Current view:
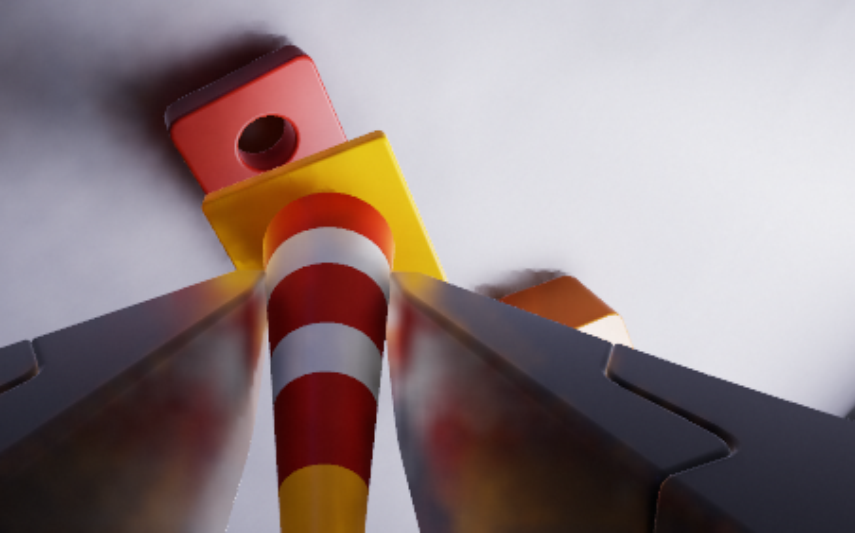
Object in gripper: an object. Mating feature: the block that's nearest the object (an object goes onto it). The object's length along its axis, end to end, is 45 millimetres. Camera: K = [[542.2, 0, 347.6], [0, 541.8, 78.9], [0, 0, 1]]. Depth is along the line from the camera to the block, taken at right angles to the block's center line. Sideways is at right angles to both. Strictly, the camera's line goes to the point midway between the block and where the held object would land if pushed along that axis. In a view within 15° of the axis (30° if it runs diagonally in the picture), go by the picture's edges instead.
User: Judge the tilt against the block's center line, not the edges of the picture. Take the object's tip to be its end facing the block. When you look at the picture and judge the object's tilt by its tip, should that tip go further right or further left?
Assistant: The tip should go further left.
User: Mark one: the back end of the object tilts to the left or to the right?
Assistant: left
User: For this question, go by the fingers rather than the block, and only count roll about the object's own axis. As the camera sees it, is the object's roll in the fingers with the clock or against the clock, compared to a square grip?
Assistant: against the clock
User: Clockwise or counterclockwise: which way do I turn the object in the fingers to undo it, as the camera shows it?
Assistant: clockwise
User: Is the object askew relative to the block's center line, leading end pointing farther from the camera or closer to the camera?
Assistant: Farther
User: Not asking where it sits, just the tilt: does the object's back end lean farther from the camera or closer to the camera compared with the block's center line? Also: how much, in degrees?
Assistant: 11.7 degrees closer
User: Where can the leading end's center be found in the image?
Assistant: [329, 238]
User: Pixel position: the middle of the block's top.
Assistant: [291, 187]
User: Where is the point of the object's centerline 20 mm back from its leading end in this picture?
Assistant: [326, 343]
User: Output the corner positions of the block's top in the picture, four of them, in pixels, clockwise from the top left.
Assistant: [162, 128], [309, 49], [389, 232], [276, 305]
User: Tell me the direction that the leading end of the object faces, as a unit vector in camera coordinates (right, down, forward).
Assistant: [-0.02, -0.32, 0.95]
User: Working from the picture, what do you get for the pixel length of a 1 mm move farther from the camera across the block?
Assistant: 4.7
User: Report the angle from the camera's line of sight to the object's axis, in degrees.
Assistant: 35.3
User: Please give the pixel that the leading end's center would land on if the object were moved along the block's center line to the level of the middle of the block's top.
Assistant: [295, 186]
